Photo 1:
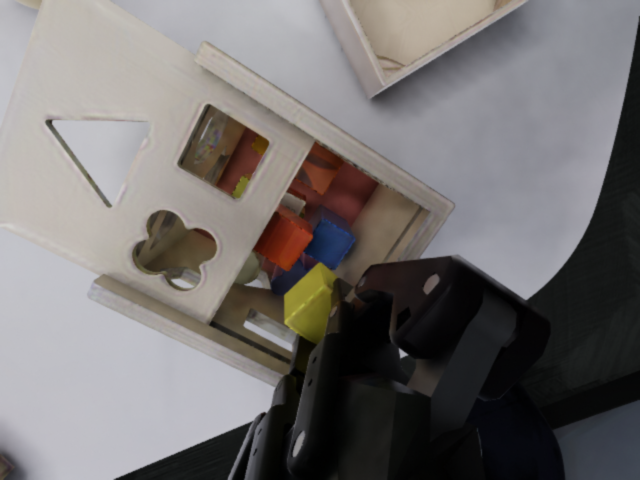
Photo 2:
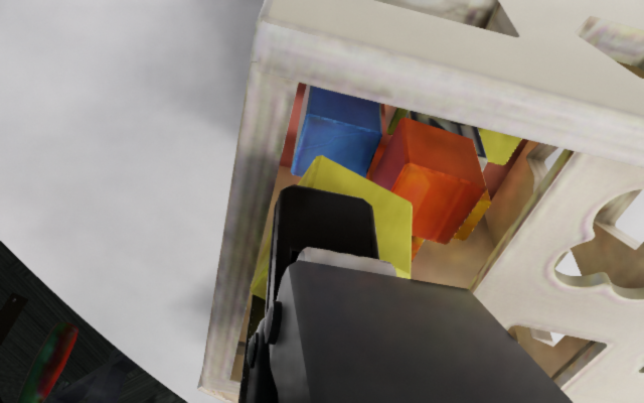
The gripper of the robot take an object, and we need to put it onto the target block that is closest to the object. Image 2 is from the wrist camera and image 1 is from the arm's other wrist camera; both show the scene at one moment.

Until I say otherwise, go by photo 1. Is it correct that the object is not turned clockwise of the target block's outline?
No
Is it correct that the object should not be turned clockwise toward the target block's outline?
Yes
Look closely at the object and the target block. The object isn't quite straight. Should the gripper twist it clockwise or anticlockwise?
anticlockwise
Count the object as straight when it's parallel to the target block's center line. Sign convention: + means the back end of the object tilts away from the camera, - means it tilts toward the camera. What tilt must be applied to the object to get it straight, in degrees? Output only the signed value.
-4.2
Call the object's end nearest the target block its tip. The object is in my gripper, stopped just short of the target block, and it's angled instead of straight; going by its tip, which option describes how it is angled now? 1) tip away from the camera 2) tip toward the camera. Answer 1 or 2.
2
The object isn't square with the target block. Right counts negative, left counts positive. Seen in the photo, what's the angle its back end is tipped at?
-4.0°
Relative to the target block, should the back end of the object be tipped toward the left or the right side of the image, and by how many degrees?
Toward the left side, 4.0 degrees
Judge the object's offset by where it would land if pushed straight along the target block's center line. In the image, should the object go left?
No
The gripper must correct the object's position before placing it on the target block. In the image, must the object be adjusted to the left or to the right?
To the right
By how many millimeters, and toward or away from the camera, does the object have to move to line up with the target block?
13.5 mm toward the camera.
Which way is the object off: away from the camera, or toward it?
away
